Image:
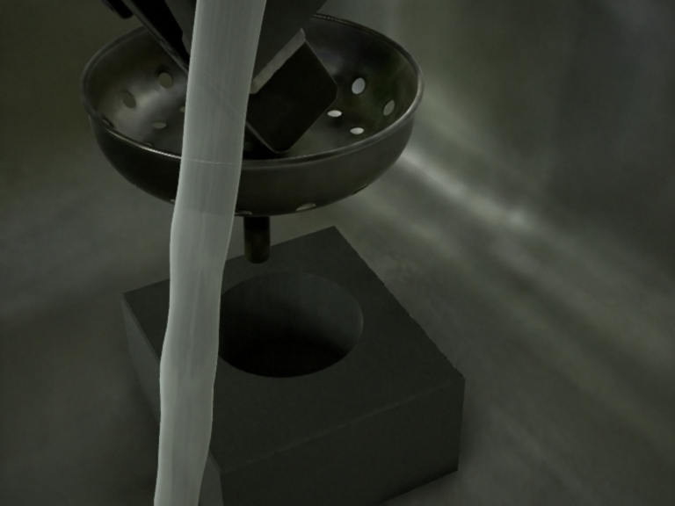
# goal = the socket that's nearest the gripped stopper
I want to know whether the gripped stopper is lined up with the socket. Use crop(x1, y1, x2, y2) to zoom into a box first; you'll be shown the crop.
crop(90, 100, 480, 490)
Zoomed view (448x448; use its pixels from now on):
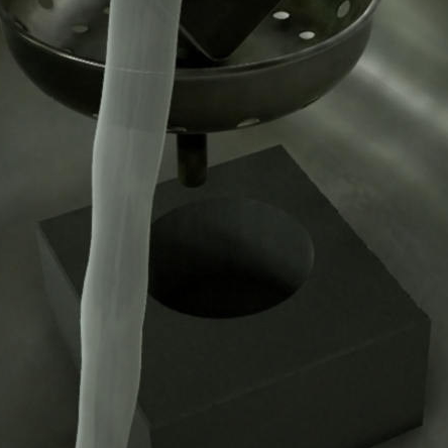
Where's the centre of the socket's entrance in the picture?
[223, 254]
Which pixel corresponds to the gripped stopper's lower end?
[192, 181]
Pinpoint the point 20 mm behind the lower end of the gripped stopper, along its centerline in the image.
[191, 106]
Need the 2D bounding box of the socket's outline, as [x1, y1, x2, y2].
[134, 197, 314, 318]
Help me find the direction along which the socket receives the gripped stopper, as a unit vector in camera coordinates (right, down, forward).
[0.01, 0.78, 0.62]
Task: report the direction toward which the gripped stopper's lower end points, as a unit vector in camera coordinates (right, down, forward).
[-0.02, 0.81, 0.58]
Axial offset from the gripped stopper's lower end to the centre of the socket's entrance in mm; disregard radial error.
18.2 mm
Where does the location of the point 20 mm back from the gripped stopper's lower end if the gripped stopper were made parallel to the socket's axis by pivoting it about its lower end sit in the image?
[187, 109]
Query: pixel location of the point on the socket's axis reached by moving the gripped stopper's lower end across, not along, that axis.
[220, 193]
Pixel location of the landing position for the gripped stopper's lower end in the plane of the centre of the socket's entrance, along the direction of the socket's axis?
[197, 242]
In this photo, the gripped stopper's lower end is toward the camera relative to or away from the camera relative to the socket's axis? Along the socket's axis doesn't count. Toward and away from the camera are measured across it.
away
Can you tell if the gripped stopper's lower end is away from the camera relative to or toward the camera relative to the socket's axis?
away
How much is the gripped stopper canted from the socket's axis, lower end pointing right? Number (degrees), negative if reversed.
-2
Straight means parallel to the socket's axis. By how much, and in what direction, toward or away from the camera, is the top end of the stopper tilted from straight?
3° away from the camera
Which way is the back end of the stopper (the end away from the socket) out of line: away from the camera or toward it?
Away from the camera
